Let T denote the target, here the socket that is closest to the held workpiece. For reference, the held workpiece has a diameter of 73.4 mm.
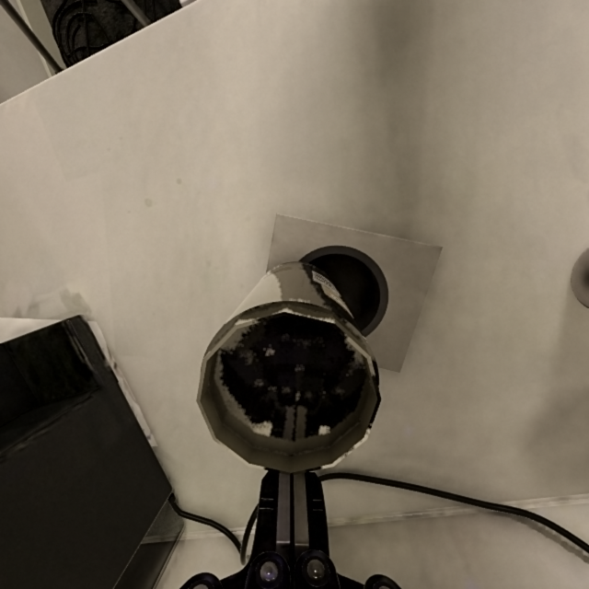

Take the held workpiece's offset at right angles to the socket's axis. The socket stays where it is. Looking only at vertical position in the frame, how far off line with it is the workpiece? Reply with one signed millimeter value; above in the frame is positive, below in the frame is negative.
-5.4 mm
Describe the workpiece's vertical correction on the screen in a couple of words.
Move it up
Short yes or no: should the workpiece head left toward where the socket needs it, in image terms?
No
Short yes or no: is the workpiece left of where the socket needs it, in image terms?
Yes
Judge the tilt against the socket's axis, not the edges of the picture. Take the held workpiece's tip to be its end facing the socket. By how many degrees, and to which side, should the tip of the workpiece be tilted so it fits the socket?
5.8° to the right
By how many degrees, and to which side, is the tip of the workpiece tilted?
5.8° to the left
